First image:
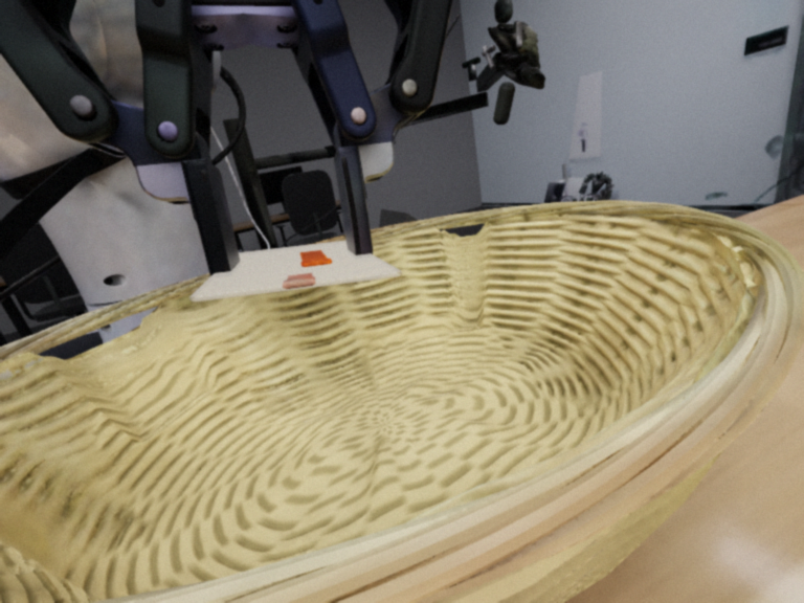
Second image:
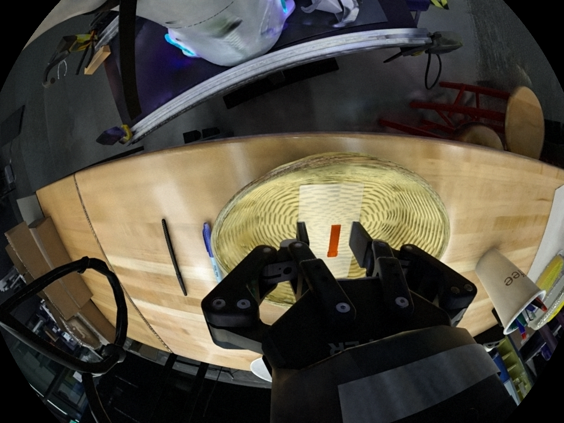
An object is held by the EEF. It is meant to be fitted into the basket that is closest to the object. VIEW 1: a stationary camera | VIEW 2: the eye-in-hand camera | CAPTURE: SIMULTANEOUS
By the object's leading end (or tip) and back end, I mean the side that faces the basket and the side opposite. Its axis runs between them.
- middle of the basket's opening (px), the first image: [352, 288]
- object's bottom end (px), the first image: [296, 263]
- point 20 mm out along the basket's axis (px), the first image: [336, 221]
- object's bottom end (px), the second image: [327, 236]
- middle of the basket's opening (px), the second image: [338, 255]
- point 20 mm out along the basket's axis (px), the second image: [341, 270]
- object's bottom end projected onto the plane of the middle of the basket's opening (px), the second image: [326, 231]
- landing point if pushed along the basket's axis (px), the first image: [301, 281]
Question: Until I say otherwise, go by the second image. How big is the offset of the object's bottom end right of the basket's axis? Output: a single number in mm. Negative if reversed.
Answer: -6.8
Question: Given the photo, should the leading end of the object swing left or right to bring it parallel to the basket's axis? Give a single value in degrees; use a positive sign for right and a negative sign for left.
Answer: 7.8
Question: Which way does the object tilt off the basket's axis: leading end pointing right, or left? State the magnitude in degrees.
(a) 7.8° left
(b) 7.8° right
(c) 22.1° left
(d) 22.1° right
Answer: a
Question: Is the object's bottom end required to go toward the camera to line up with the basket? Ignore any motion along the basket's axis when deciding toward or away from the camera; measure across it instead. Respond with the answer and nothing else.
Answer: no
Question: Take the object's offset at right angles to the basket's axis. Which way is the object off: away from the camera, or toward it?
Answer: toward
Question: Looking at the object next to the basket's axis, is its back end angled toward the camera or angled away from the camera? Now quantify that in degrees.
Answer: toward, 0.7°
